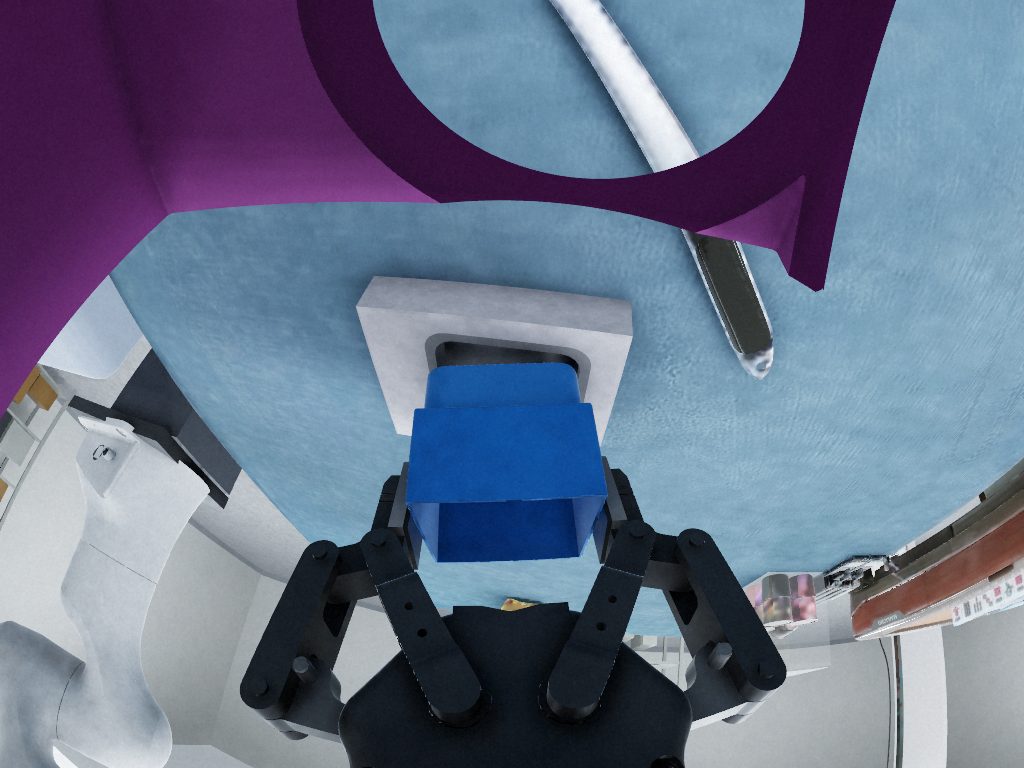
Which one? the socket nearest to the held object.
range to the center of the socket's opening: 20.2 cm
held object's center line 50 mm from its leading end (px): (506, 518)
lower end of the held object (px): (502, 409)
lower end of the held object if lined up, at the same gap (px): (502, 413)
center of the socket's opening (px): (506, 395)

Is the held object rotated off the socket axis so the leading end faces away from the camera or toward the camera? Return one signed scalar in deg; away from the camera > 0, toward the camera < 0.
1.9

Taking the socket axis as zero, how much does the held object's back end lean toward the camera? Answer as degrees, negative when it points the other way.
1.9

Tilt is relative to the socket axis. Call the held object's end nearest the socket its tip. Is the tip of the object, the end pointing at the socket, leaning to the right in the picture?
No

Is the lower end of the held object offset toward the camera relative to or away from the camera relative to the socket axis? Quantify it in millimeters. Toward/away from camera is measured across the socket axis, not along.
toward, 2.8 mm

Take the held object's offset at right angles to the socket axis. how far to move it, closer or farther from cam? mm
farther, 2.8 mm
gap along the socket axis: 10.5 mm
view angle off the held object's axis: 53.1 degrees
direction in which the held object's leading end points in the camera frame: [-0.04, -0.76, 0.64]
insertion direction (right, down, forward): [0.16, -0.76, 0.63]
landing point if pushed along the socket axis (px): (506, 391)
